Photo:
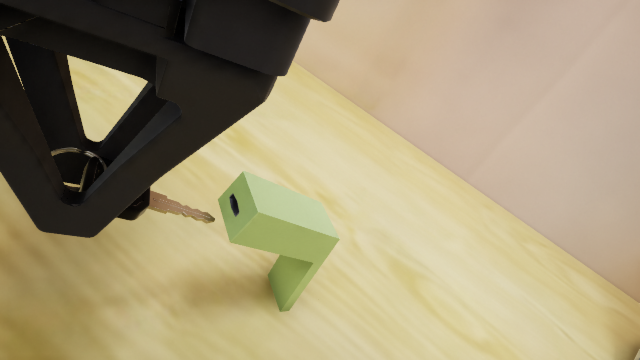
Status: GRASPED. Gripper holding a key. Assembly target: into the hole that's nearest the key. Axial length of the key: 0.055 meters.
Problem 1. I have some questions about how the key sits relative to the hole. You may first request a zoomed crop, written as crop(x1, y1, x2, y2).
crop(140, 150, 280, 290)
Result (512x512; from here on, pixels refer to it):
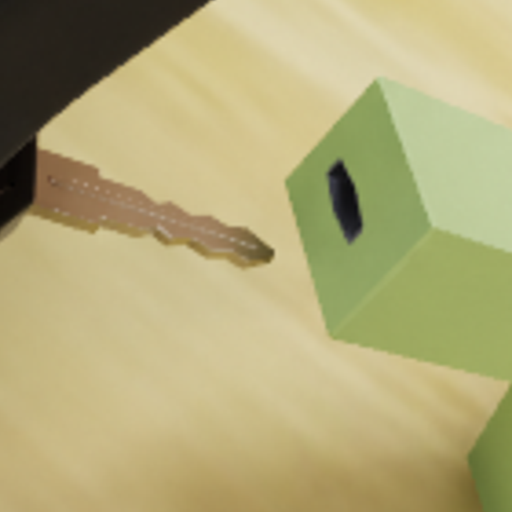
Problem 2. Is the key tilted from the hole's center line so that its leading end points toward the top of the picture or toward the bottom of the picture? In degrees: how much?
2 degrees down
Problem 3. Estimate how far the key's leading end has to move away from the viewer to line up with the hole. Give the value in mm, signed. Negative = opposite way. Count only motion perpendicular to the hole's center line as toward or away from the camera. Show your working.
Leading end at (271, 257), hole at (344, 200)
Gap along the axis ≈ 2.7 mm
Pushed straight in, it lands at (294, 263)
Its miss has a component of 27.3 px away from the viewer
Scale that way ≈ 5.65 px/mm
Offset = 27.3 / 5.65 = 4.8 mm
Answer: -4.8
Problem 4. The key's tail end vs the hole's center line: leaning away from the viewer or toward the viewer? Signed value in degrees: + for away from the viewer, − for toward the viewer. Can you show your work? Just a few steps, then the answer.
Leading end at (271, 257)
20 mm back along its center line: (76, 194)
If it were straight, that would be at (85, 204)
The difference has a component of 15.0 px away from the viewer
At about 4.97 px/mm, that's 15.0 / 4.97 = 3.0 mm
Its tail end leans asin(3.0 / 20) = 9° that way, so its leading end points toward the viewer
Answer: +9
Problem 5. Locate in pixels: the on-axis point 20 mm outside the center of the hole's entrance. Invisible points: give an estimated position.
(166, 141)
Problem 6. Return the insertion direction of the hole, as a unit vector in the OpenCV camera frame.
[0.65, 0.31, 0.70]
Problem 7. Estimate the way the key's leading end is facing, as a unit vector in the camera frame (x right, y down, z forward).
[0.74, 0.35, 0.58]
